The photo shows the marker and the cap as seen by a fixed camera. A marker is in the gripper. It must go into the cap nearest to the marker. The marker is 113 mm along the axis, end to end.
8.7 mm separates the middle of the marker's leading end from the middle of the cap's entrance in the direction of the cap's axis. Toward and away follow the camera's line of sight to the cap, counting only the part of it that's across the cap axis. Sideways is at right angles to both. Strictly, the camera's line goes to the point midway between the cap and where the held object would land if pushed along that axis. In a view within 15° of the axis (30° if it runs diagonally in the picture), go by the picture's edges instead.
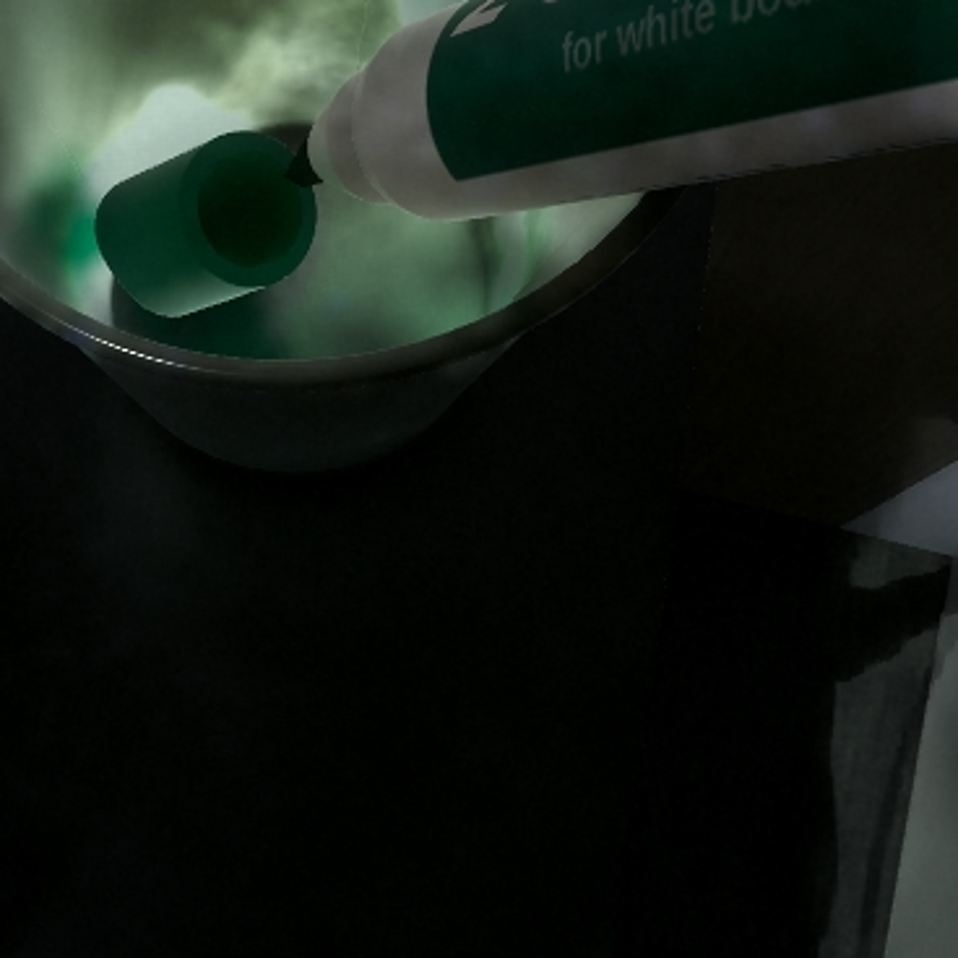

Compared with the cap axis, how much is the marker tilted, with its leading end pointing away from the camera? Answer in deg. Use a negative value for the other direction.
-1.2

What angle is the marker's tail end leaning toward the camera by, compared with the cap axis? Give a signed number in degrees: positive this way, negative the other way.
-1.2

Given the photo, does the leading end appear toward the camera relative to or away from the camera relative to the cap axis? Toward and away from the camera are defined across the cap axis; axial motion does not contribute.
Away
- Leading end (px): (299, 164)
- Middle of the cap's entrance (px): (250, 209)
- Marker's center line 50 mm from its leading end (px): (713, 54)
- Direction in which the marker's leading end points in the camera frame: [-0.42, -0.09, 0.90]
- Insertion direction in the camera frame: [-0.39, -0.04, 0.92]
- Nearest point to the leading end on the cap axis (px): (291, 194)
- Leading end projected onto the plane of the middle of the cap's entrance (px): (257, 181)
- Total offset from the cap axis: 3.1 mm
